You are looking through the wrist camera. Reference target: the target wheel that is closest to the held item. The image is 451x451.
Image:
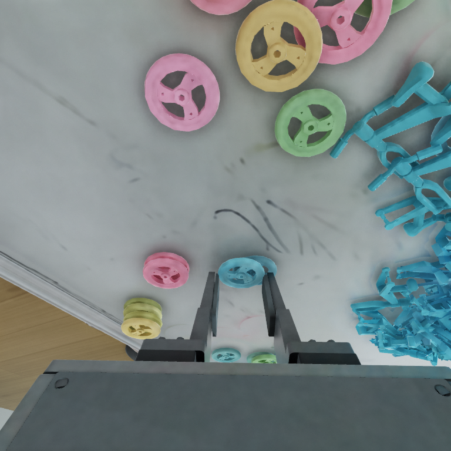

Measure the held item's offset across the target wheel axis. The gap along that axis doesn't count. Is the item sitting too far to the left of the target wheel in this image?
Yes
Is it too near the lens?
Yes
